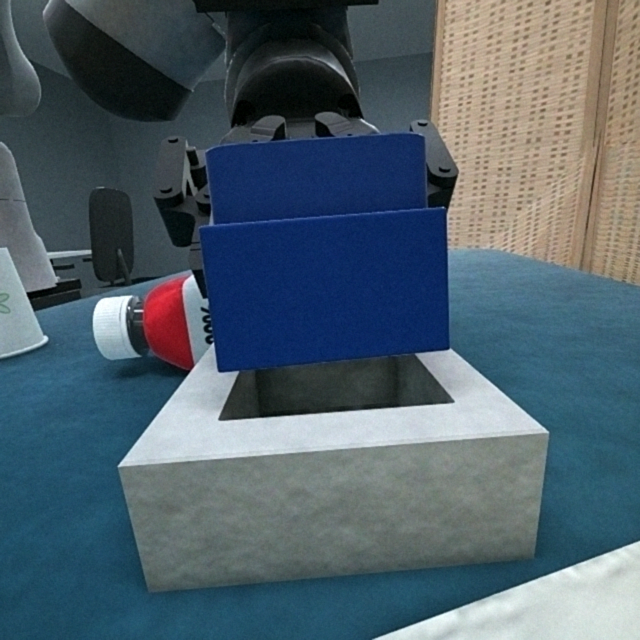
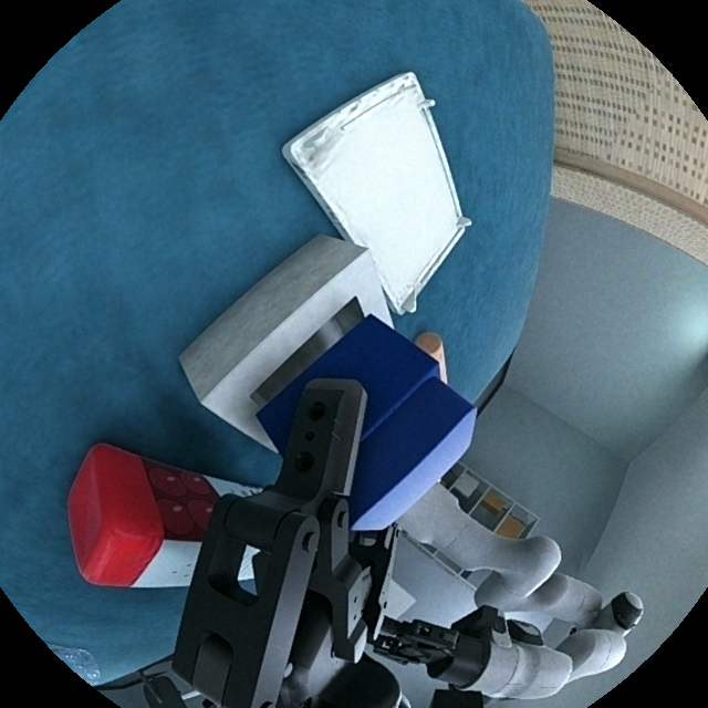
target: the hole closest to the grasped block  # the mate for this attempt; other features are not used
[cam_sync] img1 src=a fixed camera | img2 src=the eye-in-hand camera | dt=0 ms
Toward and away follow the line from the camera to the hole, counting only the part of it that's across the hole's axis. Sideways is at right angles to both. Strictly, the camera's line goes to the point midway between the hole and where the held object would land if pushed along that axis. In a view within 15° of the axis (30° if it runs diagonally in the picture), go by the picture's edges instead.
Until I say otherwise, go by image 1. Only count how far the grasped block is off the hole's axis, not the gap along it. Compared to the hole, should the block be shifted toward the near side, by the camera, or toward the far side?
Toward the near side, 2.8 mm.
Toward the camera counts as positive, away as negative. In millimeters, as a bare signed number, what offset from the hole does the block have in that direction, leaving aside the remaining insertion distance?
-2.8
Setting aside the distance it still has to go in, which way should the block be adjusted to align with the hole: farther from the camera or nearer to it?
Nearer
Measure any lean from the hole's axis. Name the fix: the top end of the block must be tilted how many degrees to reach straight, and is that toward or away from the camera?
5 degrees toward the camera
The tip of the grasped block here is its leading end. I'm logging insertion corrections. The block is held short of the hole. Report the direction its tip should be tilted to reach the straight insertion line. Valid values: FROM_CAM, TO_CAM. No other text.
FROM_CAM
